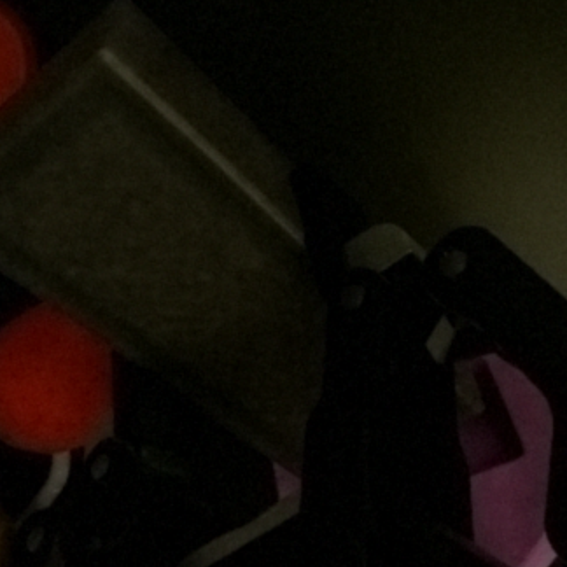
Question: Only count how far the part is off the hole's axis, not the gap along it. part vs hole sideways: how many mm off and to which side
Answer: 2.1 mm, left
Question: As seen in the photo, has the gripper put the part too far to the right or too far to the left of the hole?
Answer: It has put it too far to the left.
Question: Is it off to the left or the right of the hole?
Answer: left
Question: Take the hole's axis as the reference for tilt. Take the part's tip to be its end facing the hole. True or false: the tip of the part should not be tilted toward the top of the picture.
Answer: False
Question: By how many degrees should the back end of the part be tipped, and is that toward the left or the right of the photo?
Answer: 18°, toward the right.
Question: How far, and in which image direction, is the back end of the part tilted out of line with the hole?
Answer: 18° to the left
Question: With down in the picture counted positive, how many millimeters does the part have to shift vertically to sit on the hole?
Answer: 2.2 mm
